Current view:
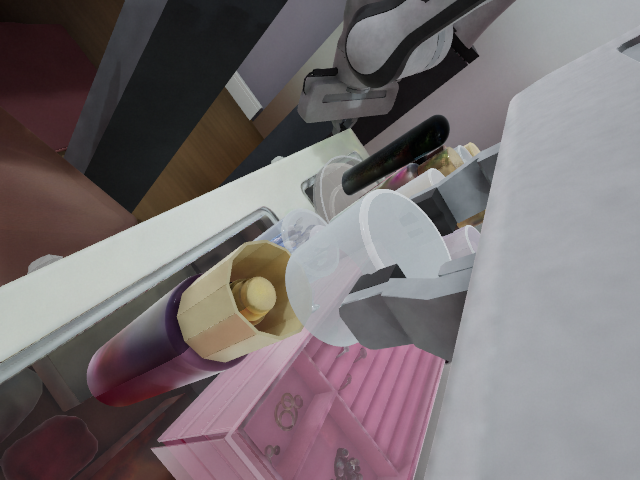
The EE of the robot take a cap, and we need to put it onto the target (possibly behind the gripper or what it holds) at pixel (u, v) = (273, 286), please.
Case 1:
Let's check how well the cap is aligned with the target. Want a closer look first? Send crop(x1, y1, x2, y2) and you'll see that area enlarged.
crop(170, 120, 510, 460)
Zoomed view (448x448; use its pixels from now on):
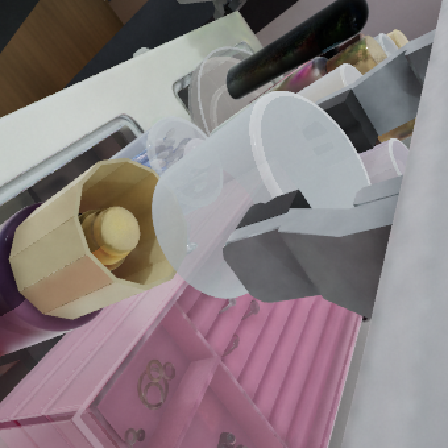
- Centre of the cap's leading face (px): (213, 225)
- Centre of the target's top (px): (136, 219)
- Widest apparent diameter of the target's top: 138 px
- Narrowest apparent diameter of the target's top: 104 px
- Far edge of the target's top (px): (179, 200)
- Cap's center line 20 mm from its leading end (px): (254, 201)
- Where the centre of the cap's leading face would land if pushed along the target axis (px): (197, 232)

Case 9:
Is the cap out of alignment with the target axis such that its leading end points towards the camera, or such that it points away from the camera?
Away

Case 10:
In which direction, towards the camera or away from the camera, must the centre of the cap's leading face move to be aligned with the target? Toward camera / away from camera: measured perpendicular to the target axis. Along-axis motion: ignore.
Towards

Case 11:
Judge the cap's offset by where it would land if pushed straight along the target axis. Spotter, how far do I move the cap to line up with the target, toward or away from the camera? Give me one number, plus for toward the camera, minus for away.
+22 mm

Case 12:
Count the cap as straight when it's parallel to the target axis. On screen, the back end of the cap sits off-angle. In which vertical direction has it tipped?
Up

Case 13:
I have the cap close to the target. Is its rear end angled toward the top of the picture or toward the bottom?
Top
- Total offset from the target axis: 26 mm
